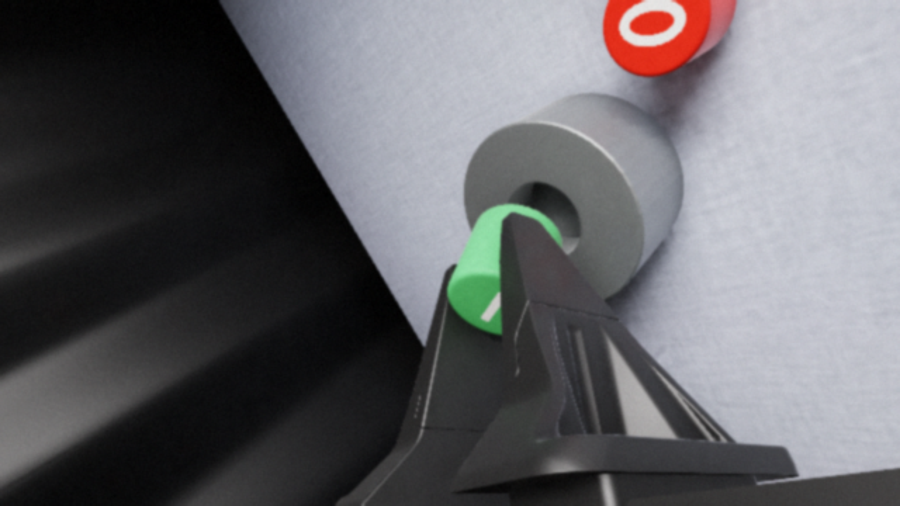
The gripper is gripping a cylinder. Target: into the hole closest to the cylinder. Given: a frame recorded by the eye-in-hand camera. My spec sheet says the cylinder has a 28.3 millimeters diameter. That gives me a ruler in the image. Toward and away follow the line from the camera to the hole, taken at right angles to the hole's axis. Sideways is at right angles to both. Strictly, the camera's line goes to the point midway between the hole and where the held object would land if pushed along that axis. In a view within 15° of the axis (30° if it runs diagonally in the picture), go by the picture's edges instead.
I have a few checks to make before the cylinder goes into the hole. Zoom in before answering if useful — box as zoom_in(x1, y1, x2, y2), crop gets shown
zoom_in(440, 120, 690, 370)
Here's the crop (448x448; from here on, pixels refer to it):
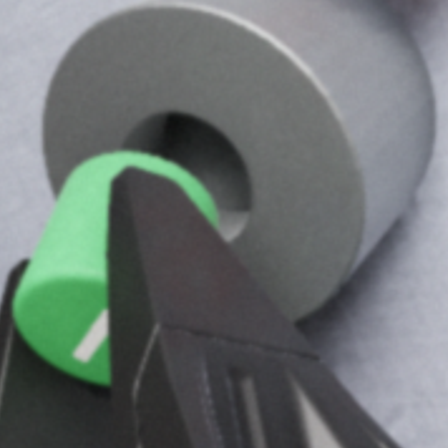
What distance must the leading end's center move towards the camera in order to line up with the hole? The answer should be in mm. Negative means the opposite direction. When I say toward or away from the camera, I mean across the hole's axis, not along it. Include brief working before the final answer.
Leading end at [140, 210], hole at [182, 182]
Gap along the axis ≈ 20.2 mm
Pushed straight in, it lands at [195, 167]
Its miss has a component of 19.9 px towards the camera
Scale that way ≈ 4.08 px/mm
Offset = 19.9 / 4.08 = 4.9 mm
=> -4.9
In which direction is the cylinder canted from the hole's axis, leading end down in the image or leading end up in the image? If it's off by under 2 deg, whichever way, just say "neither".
Up
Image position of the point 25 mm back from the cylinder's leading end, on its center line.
[102, 315]
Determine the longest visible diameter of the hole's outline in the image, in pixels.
150 px
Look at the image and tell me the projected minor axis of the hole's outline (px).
117 px
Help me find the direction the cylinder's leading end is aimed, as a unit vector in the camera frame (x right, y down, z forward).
[0.33, -0.69, 0.64]
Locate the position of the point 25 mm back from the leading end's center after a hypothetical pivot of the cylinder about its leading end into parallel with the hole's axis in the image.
[56, 276]
